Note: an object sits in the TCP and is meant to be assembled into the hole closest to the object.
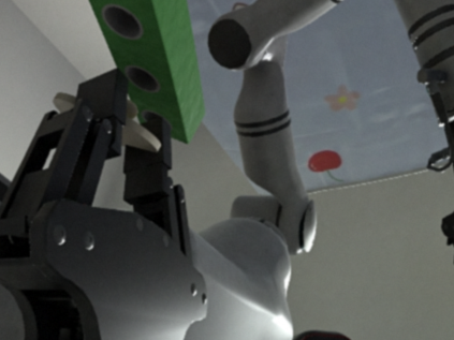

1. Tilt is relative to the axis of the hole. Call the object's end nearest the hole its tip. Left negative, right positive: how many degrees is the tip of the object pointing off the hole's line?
-4.3°

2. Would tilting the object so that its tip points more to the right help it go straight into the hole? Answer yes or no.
yes

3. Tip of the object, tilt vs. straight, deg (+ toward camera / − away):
4.2°

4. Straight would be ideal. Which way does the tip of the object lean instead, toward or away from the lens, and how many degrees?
Toward the lens, 4.2°

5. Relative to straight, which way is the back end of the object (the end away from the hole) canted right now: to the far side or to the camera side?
Far side
